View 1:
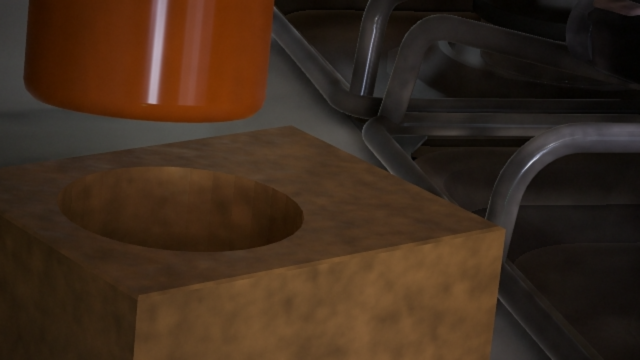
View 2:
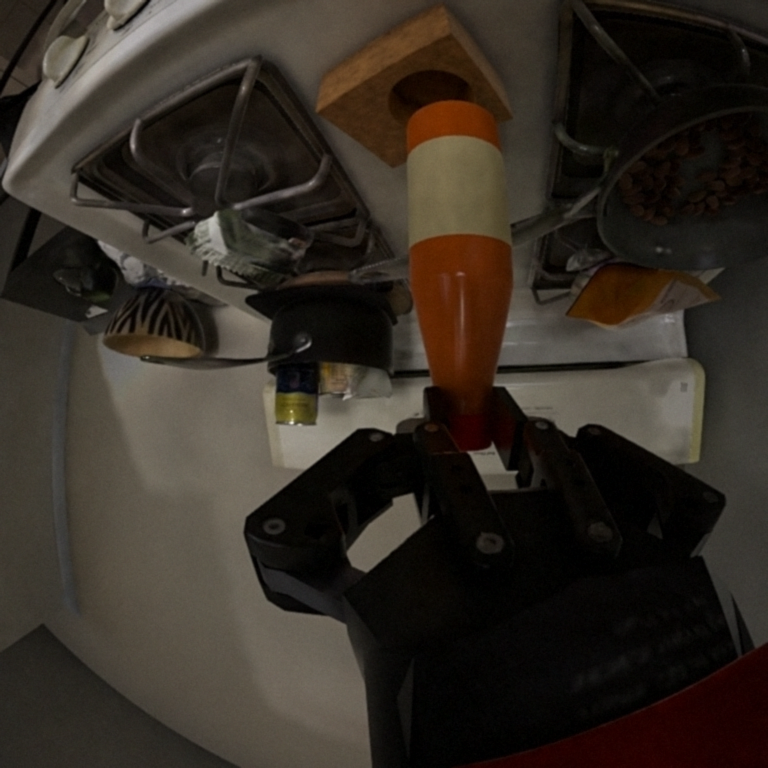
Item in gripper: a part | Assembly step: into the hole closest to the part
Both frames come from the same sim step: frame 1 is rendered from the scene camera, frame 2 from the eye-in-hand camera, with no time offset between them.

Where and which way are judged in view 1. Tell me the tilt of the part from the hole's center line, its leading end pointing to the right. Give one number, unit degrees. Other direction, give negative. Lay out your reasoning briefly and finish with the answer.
Leading end at (143, 106)
20 mm back along its center line: (151, 6)
If it were straight, that would be at (150, 9)
The difference has a component of 0.7 px to the right
At about 5.12 px/mm, that's 0.7 / 5.12 = 0.1 mm
Its rear end leans asin(0.1 / 20) = 0° that way
Final answer: 0
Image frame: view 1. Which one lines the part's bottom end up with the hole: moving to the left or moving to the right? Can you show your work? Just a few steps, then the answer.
Leading end at (143, 106), hole at (181, 207)
Gap along the axis ≈ 21.2 mm
Pushed straight in, it lands at (136, 206)
Its miss has a component of 44.9 px to the left
Scale that way ≈ 4.98 px/mm
Offset = 44.9 / 4.98 = 9.0 mm
Final answer: Right
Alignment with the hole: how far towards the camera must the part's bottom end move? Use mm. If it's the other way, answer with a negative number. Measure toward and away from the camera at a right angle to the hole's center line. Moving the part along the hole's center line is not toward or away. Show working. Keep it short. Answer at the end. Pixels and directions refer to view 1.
View 1: leading end at (143, 106), hole at (181, 207)
View 2: leading end at (451, 125), hole at (432, 103)
Let g be the gap along the axis, d the offset away from view 1's camera, and s the offset to the right in view 1
s ≈ -9.0 mm
In view 1 it looks 19.3 mm out along the axis: 0.94 g + 0.34 d = 19.3
In view 2 it looks 12.9 mm out along the axis: 0.64 g + 0.77 d - 0.09 s = 12.9
Solving: g = 21.2 mm, d = -2.0 mm
Final answer: -2.0
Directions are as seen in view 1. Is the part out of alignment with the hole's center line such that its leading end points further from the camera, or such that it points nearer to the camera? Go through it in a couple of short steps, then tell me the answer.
If it were straight, the part would be seen about 73° from end-on
It's seen about 82° from end-on
Its rear end leans 82 - 73 = 9° further from the camera, so its leading end points nearer to the camera
Final answer: Nearer
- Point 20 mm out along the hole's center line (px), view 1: (188, 113)
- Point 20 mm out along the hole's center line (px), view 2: (434, 125)
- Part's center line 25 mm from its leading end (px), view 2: (455, 162)
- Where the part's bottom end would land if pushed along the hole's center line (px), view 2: (448, 101)
